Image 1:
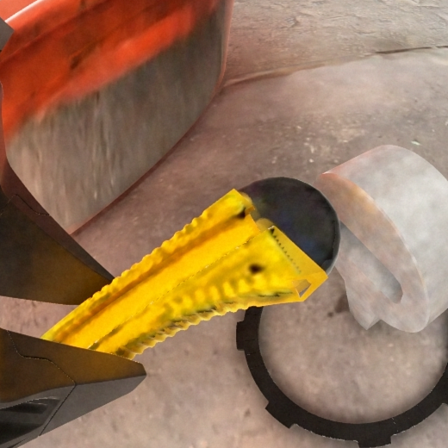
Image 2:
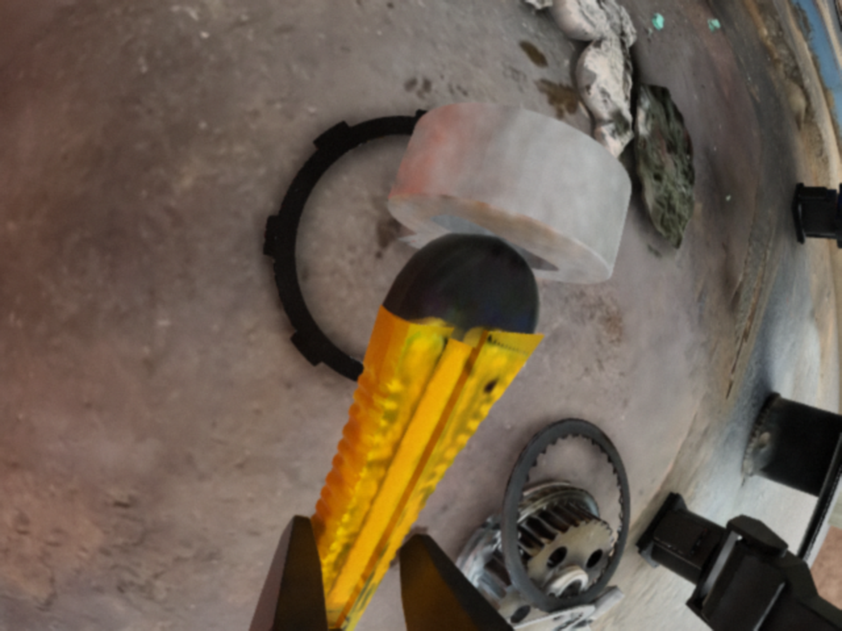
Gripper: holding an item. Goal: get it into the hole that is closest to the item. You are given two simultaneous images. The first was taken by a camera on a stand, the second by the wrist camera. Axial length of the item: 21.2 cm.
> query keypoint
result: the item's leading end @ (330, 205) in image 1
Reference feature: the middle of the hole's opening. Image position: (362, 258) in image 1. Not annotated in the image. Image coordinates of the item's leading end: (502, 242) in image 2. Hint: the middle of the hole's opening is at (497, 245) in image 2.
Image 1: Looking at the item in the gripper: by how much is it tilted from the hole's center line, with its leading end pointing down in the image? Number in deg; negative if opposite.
1
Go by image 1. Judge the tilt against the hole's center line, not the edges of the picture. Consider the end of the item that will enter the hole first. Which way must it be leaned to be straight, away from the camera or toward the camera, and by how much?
Away from the camera, 6°
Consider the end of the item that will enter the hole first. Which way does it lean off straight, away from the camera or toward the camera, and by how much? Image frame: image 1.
Toward the camera, 6°
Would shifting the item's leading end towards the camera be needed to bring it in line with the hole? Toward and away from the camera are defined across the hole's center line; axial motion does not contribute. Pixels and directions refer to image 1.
no
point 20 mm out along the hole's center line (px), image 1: (318, 287)
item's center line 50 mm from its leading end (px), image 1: (199, 283)
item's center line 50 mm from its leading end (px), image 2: (415, 434)
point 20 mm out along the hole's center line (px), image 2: (476, 309)
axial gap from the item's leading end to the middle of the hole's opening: 4.5 mm
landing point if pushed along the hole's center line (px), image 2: (507, 224)
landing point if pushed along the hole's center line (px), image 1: (340, 199)
